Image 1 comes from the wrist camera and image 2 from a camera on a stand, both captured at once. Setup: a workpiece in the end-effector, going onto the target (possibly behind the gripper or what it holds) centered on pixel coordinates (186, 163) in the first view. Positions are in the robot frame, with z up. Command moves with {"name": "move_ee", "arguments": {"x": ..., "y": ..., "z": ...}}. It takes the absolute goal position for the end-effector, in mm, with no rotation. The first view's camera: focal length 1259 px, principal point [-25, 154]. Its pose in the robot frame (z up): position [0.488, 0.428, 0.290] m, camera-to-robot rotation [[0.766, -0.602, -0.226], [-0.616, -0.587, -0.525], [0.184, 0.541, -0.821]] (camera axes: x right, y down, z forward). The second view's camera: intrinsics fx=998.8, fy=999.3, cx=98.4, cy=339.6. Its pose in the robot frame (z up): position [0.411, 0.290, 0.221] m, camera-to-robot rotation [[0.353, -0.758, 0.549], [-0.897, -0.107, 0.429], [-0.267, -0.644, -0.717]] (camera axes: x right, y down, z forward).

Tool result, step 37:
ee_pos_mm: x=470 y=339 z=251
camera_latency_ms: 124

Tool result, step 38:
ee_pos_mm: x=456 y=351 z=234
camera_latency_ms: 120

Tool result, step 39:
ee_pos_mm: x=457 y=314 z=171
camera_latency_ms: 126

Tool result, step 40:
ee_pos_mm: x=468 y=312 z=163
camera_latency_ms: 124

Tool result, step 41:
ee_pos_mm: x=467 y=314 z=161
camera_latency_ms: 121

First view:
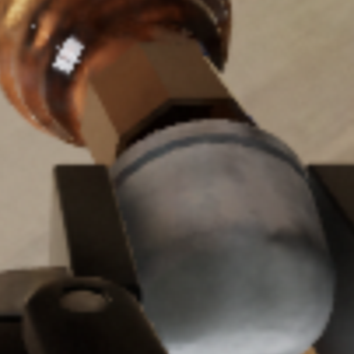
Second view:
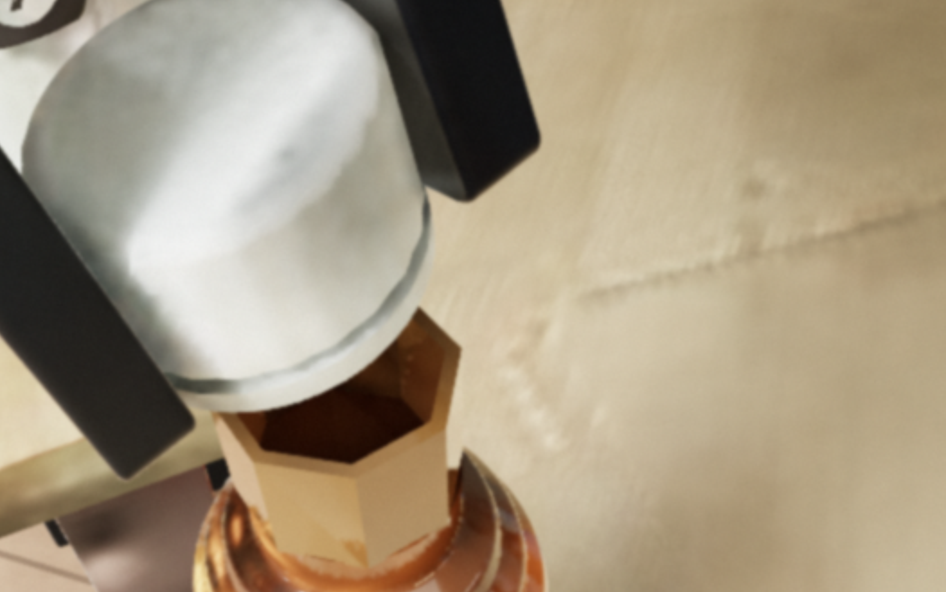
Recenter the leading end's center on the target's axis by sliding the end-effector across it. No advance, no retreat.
{"name": "move_ee", "arguments": {"x": 468, "y": 309, "z": 161}}
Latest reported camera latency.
121 ms
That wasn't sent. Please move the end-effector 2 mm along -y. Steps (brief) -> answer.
Now at x=467 y=314 z=161
Move by x=0 y=-2 z=0
x: 467 + 0 = 467
y: 314 - 2 = 312
z: 161 + 0 = 161
Answer: {"name": "move_ee", "arguments": {"x": 467, "y": 312, "z": 161}}
